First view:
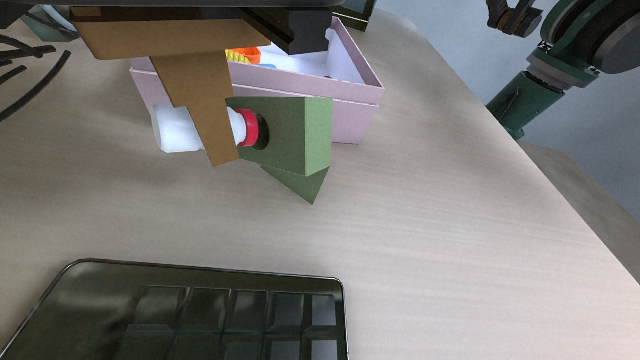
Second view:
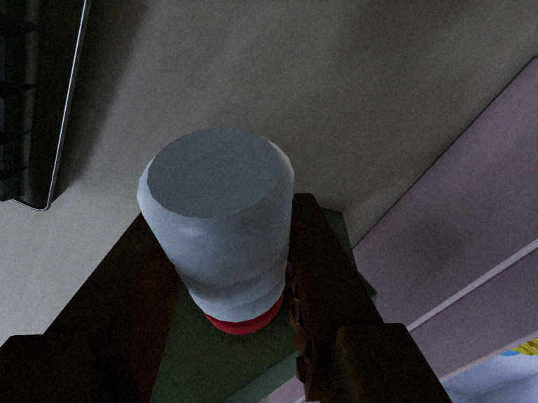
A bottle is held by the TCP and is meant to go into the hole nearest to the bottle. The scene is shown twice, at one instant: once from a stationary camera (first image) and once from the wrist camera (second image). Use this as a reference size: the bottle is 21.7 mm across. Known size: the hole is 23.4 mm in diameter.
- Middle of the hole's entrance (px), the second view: (246, 288)

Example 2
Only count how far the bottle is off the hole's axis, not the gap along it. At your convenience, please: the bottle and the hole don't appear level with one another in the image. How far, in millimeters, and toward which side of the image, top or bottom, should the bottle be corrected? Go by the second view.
Toward the top, 2.8 mm

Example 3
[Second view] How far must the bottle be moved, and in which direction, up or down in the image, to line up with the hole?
2.8 mm up

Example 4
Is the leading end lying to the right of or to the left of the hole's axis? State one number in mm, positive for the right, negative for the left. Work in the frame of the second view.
0.5

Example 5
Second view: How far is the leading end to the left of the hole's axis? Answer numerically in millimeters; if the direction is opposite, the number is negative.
-0.5
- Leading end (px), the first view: (250, 127)
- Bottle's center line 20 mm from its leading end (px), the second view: (234, 253)
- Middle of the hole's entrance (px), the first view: (256, 131)
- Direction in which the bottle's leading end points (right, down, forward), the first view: [0.70, -0.18, 0.69]
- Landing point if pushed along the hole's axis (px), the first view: (256, 126)

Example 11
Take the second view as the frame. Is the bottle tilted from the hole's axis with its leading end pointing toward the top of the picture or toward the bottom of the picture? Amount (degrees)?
2° down

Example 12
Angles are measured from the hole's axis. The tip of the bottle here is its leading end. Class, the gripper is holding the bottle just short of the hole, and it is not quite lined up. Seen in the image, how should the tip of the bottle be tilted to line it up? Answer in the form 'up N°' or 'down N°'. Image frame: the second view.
up 2°
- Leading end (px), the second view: (242, 292)
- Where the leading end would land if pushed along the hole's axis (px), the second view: (248, 298)
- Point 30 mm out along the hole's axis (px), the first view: (207, 137)
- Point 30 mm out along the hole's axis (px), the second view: (204, 232)
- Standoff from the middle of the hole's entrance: 4.8 mm

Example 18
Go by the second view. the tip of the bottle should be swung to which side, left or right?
right

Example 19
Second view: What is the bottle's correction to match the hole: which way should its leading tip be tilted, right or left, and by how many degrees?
Right, 12 degrees

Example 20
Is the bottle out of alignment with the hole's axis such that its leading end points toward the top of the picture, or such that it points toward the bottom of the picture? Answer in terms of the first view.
Down

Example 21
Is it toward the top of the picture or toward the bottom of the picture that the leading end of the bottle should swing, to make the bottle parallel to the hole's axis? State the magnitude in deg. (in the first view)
6° up
